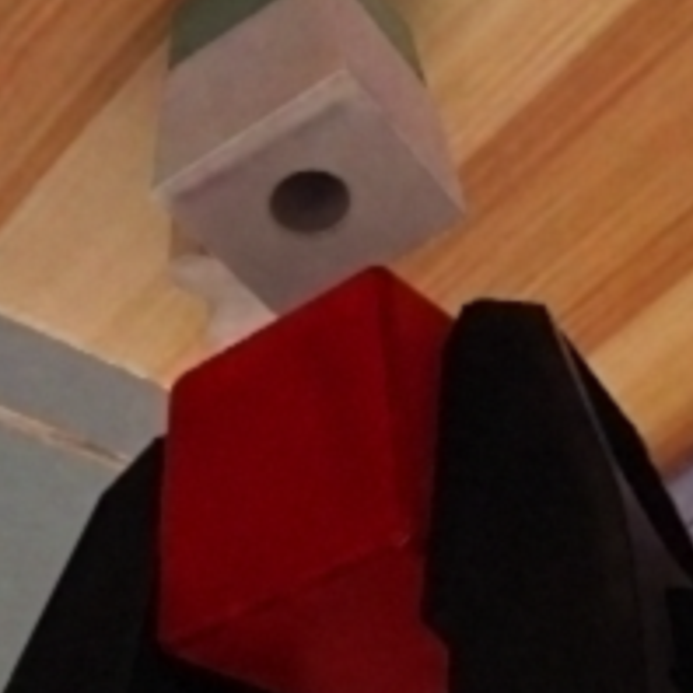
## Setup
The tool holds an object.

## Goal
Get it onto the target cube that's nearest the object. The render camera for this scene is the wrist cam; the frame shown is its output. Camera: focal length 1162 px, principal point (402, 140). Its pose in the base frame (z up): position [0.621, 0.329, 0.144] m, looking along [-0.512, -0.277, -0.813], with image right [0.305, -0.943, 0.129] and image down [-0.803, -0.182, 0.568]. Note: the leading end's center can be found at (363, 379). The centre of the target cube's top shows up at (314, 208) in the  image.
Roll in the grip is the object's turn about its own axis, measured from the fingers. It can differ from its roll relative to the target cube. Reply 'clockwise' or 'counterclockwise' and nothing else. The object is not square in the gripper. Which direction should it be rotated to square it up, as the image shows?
clockwise
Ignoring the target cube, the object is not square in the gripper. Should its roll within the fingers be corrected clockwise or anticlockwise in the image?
Clockwise
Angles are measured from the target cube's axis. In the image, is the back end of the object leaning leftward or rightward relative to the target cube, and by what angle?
Leftward, 3°
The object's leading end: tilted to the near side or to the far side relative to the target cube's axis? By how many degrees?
9° to the near side
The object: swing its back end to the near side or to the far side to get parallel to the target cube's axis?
near side
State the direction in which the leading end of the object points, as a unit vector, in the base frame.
[0.16, 0.01, -0.99]
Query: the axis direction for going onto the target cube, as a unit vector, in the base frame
[0.00, 0.00, -1.00]
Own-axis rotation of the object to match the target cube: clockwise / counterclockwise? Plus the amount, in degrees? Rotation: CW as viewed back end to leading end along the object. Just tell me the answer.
6° clockwise
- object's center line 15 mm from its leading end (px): (373, 506)
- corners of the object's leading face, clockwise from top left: (166, 377), (381, 252), (550, 381), (349, 480)
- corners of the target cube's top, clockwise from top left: (144, 196), (346, 67), (473, 220), (285, 329)
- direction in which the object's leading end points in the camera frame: [-0.09, -0.69, 0.72]
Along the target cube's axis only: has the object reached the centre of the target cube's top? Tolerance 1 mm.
no
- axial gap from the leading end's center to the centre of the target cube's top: 29.2 mm
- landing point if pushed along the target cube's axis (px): (340, 211)
